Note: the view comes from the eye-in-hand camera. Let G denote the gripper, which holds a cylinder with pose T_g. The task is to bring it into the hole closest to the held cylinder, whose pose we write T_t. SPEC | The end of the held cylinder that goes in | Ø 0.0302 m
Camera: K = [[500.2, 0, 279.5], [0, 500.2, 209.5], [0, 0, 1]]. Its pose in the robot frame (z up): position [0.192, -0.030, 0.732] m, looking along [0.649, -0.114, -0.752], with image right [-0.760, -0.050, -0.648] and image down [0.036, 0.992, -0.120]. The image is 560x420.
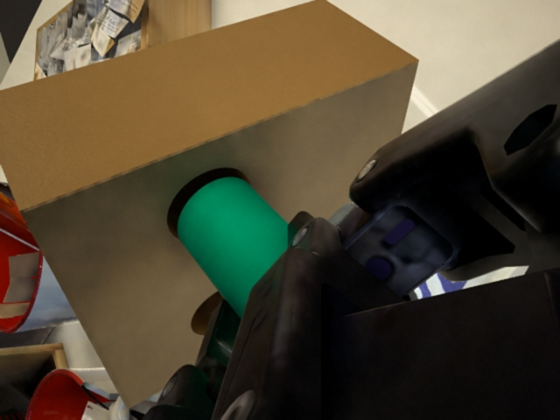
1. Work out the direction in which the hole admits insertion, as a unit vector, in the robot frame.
[0.76, -0.65, 0.00]
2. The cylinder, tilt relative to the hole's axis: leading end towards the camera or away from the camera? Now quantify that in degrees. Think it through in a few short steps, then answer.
If it were straight, the cylinder would be seen about 51° from end-on
It's seen about 50° from end-on
Its rear end leans 51 - 50 = 1° towards the camera, so its leading end points away from the camera
=> 1° away
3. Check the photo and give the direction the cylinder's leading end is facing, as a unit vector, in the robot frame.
[0.80, -0.59, 0.01]
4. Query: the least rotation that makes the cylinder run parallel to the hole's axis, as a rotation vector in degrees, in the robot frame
[0, 0, -4]
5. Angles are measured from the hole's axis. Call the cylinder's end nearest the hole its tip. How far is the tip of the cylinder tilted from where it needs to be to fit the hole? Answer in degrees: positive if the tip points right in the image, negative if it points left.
-4°
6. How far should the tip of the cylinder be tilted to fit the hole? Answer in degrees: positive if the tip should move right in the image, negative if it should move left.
+4°
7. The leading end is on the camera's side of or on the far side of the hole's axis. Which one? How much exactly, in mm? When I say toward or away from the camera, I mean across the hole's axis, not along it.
2.2 mm to the far side
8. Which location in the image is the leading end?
[216, 214]
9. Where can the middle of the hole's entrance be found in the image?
[210, 206]
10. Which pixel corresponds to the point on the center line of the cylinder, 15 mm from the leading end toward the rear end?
[240, 240]
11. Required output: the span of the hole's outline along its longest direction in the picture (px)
94
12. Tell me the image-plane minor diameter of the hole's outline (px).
60
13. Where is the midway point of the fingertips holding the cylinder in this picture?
[281, 285]
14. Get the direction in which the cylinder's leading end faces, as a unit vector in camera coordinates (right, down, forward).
[-0.59, -0.56, 0.58]
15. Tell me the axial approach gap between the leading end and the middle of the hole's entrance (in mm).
2.4
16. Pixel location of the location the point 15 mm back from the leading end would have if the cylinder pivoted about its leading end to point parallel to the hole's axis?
[238, 243]
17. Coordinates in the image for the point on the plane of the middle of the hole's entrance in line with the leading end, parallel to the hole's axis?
[212, 209]
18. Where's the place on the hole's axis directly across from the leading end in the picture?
[214, 210]
